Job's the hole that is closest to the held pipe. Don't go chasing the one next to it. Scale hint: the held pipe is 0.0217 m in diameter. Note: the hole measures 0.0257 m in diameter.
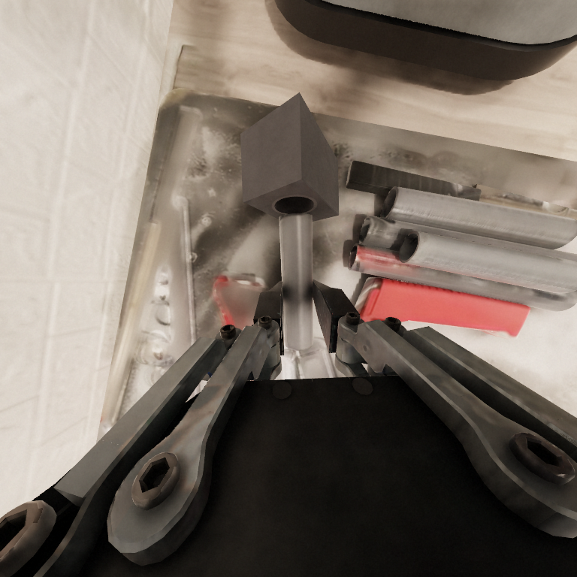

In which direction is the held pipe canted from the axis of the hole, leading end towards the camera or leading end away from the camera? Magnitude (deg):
Towards, 11 deg
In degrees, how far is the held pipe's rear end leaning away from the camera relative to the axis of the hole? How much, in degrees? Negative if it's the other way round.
+11
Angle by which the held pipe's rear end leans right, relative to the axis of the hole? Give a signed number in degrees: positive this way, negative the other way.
0
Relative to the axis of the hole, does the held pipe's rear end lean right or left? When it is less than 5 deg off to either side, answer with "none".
none
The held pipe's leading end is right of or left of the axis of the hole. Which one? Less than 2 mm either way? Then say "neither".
neither
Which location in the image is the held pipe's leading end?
(295, 216)
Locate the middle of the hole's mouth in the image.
(294, 206)
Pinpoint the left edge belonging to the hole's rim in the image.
(274, 207)
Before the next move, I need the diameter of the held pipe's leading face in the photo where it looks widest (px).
33 px
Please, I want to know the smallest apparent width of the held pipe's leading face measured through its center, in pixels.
6 px
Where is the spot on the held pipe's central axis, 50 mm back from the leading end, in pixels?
(297, 290)
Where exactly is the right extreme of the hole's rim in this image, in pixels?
(314, 205)
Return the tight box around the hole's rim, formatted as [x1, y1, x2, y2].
[274, 196, 314, 214]
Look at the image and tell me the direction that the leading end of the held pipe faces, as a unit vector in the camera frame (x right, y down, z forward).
[-0.04, -0.98, -0.21]
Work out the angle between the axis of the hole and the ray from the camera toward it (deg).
67 deg
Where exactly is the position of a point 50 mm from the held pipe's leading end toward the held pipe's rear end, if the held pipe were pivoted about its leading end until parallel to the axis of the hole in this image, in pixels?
(297, 292)
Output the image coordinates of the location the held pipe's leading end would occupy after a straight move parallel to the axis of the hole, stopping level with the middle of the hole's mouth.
(295, 207)
